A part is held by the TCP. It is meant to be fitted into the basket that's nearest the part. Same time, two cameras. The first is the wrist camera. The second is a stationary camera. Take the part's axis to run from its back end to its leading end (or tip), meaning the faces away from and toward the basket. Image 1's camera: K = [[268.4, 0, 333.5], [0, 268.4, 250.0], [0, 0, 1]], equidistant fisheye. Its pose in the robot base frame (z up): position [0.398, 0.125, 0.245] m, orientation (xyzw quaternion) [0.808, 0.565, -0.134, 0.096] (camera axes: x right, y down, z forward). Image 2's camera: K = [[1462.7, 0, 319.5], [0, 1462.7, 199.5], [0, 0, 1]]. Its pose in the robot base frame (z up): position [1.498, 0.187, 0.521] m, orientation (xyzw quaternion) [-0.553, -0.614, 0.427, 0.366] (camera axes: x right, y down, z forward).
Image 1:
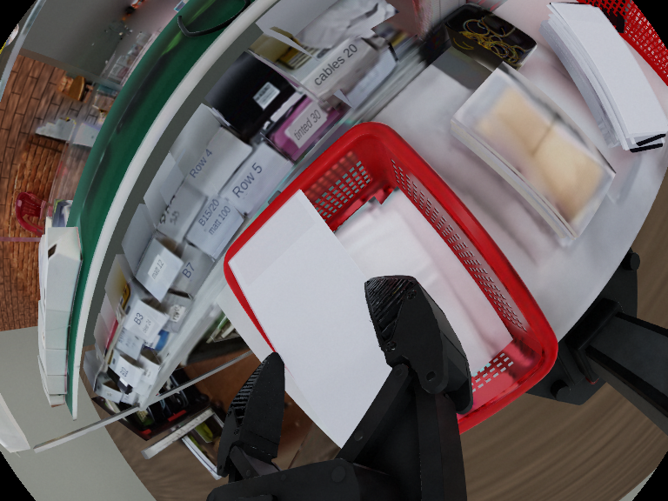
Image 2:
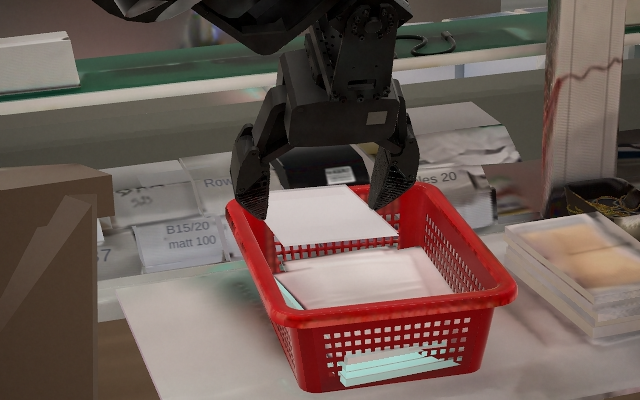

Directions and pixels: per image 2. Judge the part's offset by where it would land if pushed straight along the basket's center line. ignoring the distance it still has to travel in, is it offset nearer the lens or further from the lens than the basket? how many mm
further from the lens, 14.5 mm
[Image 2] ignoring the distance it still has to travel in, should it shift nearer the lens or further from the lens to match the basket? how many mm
nearer the lens, 14.5 mm
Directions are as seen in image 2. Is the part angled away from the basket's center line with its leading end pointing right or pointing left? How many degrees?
1 deg right
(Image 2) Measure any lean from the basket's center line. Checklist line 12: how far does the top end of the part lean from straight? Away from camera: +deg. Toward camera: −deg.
8°
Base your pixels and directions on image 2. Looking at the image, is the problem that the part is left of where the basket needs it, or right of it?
It's left of it.
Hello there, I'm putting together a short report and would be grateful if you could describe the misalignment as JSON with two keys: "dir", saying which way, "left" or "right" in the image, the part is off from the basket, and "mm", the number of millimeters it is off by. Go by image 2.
{"dir": "left", "mm": 36.5}
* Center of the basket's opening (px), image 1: (382, 315)
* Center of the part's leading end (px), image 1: (320, 323)
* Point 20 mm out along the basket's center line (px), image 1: (377, 323)
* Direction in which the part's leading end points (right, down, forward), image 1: [0.40, 0.11, 0.91]
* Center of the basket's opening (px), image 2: (363, 242)
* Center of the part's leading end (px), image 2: (316, 214)
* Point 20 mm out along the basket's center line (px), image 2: (362, 218)
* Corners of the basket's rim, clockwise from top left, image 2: (238, 203), (422, 184), (507, 286), (290, 312)
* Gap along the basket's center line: 18.8 mm
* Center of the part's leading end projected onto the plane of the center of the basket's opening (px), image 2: (317, 235)
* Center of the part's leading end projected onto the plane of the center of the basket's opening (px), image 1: (330, 316)
